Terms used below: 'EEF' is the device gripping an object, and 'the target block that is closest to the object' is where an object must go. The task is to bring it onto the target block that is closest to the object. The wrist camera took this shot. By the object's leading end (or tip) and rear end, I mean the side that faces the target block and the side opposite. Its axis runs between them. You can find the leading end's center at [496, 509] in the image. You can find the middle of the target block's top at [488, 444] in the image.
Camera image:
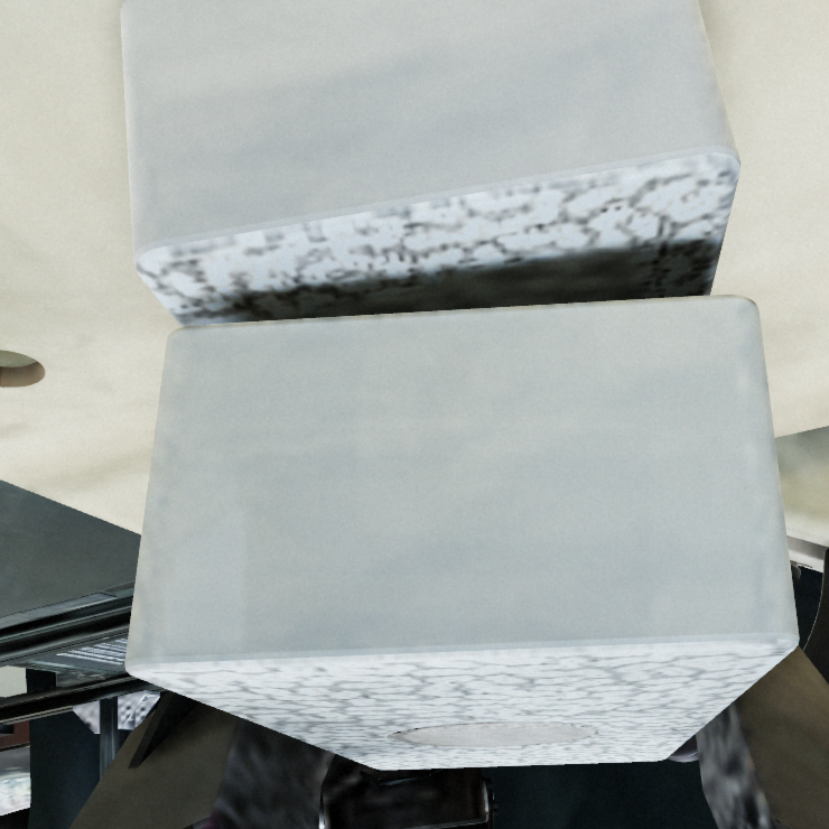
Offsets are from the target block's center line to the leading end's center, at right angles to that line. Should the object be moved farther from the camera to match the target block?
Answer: No
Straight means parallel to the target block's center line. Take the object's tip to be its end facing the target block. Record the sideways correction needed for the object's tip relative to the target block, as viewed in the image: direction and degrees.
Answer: Left, 6°
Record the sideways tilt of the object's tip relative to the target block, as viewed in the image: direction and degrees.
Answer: Right, 6°
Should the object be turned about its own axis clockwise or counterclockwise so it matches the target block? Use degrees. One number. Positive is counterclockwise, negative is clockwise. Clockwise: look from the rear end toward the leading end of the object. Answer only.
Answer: +1
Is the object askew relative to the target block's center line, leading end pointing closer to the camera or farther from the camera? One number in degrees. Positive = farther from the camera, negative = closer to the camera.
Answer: +1
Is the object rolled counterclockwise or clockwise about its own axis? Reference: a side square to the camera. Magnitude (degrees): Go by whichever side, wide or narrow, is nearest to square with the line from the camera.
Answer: counterclockwise, 4°
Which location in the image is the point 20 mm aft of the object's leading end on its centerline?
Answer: [502, 722]
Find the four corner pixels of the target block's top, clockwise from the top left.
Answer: [105, 253], [756, 146], [657, 528], [374, 571]
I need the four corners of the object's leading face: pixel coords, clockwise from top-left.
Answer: [155, 322], [764, 288], [654, 595], [378, 607]
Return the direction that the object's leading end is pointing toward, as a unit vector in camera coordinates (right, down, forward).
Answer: [-0.03, -0.94, 0.33]
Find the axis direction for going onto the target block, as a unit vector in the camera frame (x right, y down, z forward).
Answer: [-0.14, -0.94, 0.31]
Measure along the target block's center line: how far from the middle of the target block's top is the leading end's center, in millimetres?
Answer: 5.4 mm
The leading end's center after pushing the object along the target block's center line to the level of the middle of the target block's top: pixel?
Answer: [489, 457]
